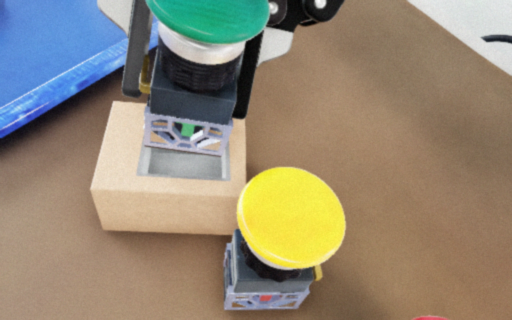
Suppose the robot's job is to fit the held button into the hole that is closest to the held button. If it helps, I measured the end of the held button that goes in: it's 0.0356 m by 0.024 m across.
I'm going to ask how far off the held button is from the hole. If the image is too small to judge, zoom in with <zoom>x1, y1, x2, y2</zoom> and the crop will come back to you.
<zoom>60, 0, 340, 280</zoom>
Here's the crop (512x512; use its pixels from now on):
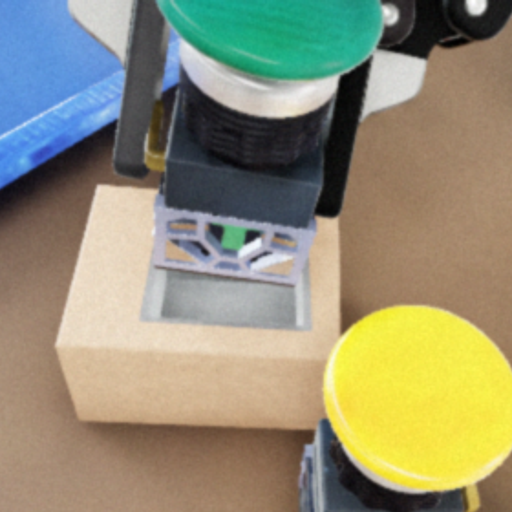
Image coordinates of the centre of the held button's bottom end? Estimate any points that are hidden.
(229, 243)
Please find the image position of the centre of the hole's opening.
(231, 279)
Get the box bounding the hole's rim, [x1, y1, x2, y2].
[148, 235, 304, 326]
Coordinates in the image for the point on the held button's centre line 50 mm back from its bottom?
(257, 100)
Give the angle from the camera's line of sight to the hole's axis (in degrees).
38°
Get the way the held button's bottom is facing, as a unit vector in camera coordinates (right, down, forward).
[-0.26, 0.51, 0.82]
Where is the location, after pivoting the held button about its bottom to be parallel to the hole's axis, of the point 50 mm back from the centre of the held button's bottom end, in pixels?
(233, 80)
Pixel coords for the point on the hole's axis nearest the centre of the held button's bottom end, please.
(231, 250)
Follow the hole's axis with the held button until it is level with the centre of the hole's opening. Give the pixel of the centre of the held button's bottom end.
(229, 272)
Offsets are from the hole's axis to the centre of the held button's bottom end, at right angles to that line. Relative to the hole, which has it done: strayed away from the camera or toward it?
away
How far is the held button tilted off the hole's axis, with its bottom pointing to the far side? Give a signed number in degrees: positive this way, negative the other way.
6
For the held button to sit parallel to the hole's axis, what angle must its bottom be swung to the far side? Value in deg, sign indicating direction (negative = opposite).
-6
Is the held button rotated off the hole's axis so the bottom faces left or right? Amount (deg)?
Left, 6°
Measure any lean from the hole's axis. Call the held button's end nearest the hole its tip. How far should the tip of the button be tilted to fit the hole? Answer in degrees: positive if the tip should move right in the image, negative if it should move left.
+6°
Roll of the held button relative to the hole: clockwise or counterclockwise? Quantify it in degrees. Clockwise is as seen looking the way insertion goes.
Clockwise, 1°
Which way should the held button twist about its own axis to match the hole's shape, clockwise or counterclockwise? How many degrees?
Counterclockwise, 1°
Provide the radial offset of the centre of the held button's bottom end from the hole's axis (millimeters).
2.4 mm
